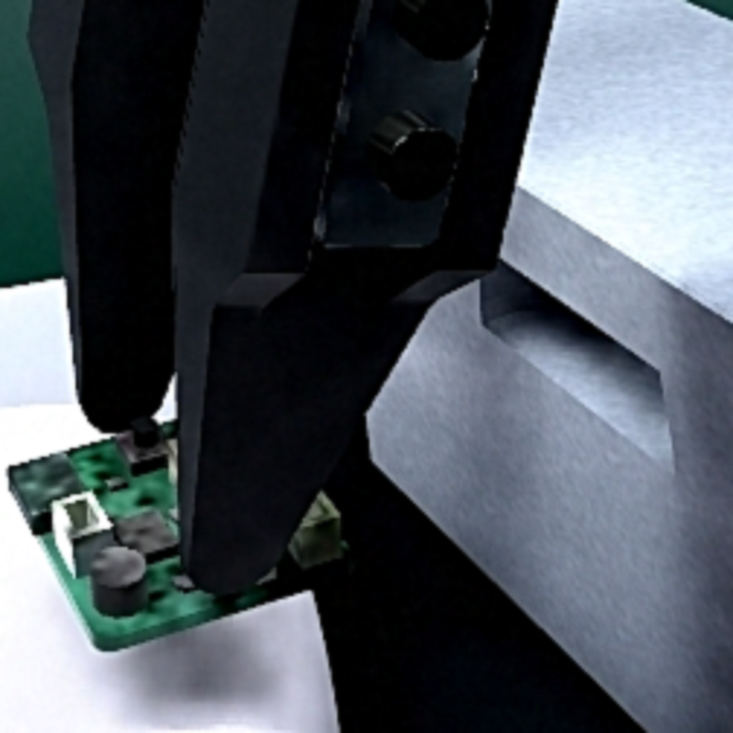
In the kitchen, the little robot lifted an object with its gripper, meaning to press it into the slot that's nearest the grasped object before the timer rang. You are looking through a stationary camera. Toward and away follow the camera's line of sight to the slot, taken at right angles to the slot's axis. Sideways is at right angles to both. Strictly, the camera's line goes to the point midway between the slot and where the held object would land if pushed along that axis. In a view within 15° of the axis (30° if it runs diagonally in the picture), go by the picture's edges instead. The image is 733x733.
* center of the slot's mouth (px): (567, 349)
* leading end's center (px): (293, 462)
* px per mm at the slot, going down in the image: 11.4
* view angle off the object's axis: 71°
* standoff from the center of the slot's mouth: 28.9 mm
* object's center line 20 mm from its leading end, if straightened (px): (85, 546)
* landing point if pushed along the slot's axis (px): (569, 352)

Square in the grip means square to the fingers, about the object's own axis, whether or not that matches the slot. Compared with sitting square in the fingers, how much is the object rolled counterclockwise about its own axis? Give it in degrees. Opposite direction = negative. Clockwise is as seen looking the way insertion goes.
-2

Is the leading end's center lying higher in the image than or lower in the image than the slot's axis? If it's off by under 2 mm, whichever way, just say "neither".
neither

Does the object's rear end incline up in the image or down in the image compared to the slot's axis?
up

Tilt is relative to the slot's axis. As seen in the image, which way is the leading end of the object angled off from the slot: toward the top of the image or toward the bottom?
bottom

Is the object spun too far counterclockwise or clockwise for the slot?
Clockwise
